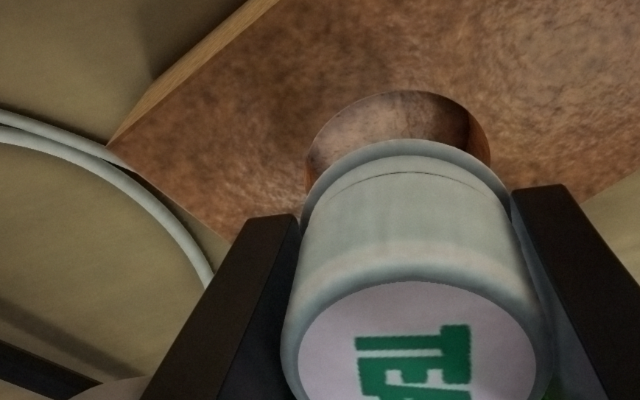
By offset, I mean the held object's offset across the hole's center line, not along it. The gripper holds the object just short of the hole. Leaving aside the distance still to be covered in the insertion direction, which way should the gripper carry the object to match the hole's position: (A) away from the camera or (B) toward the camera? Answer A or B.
A
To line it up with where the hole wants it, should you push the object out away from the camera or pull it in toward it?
Push out
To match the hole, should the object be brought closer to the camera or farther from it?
Farther
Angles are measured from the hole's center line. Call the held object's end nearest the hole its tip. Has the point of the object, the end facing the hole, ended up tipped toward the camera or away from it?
Away from it
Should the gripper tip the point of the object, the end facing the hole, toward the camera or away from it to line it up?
Toward the camera
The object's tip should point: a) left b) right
a
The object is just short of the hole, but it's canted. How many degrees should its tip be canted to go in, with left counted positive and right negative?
+7°
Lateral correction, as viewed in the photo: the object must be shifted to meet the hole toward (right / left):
Right
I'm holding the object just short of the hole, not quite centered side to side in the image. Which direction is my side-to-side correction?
Rightward.
